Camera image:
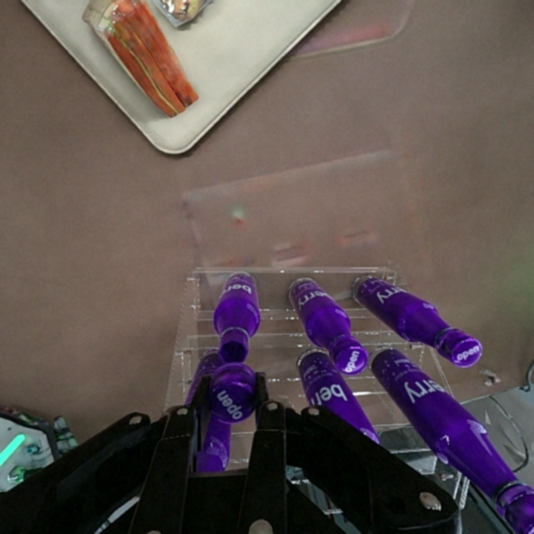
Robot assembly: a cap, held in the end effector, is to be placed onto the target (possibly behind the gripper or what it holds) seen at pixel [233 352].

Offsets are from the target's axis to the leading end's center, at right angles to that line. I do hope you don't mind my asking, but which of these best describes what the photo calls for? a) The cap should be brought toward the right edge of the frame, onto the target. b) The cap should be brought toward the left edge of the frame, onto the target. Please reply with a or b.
b
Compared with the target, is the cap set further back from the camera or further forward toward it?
Further forward
